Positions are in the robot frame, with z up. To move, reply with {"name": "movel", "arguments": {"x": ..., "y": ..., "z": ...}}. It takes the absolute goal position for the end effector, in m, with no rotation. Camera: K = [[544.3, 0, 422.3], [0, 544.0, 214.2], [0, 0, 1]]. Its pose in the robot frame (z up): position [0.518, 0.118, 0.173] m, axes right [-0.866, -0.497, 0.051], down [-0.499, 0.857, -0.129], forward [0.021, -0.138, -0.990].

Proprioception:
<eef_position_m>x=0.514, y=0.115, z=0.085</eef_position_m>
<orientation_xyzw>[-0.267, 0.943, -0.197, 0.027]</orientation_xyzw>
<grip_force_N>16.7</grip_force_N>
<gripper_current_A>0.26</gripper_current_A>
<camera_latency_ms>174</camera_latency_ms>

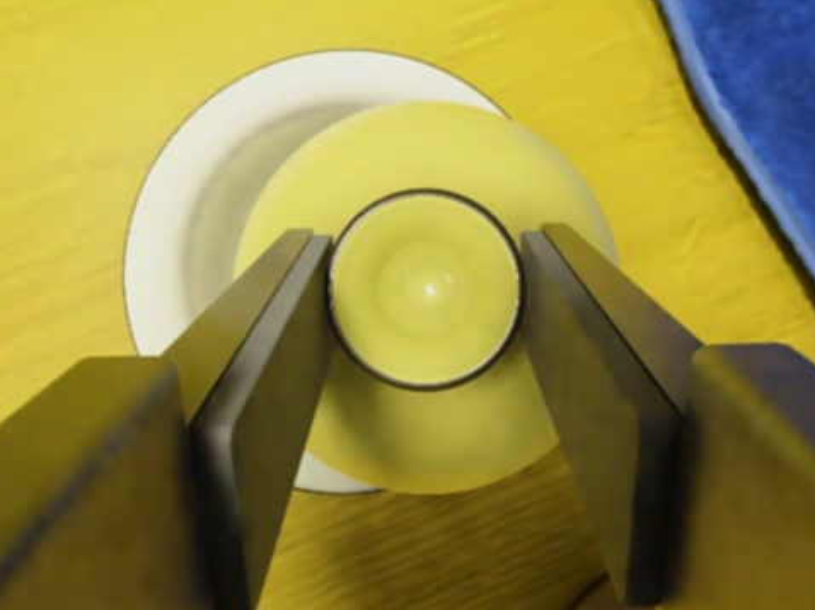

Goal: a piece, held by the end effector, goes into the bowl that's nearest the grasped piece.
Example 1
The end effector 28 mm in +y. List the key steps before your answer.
Now at x=0.514, y=0.115, z=0.085
Move by x=0.000, y=0.028, z=0.000
x: 0.514 + 0.000 = 0.514
y: 0.115 + 0.028 = 0.143
z: 0.085 + 0.000 = 0.085
=> {"name": "movel", "arguments": {"x": 0.514, "y": 0.143, "z": 0.085}}
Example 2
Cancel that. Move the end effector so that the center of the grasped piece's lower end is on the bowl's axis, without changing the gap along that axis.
{"name": "movel", "arguments": {"x": 0.530, "y": 0.118, "z": 0.085}}
